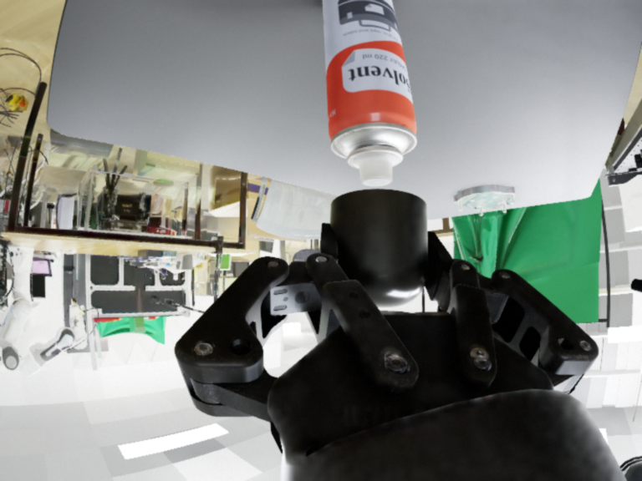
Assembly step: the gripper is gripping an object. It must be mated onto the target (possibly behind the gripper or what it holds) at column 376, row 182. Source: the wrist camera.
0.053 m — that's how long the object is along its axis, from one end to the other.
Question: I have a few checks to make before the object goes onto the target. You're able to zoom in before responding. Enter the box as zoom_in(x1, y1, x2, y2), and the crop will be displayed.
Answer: zoom_in(290, 140, 490, 340)
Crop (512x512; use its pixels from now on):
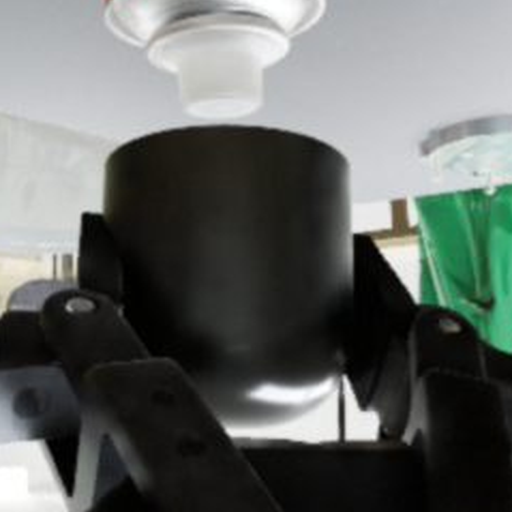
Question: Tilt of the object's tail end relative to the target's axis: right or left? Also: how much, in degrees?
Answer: left, 3.6°
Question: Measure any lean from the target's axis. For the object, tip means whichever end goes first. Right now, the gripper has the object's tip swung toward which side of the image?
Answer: Right
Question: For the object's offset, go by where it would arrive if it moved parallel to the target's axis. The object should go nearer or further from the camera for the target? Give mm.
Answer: Further, 3.8 mm.
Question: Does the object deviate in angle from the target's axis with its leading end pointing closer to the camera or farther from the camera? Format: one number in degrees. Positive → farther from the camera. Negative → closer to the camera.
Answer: 8.0
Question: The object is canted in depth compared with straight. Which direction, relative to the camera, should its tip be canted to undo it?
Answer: Toward the camera
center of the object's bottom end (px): (227, 172)
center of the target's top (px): (222, 108)
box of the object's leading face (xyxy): [104, 124, 350, 209]
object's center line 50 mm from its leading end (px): (222, 412)
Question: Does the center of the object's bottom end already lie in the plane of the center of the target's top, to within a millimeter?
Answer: no
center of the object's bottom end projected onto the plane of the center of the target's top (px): (222, 103)
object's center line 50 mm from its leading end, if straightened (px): (237, 411)
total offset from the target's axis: 3.8 mm
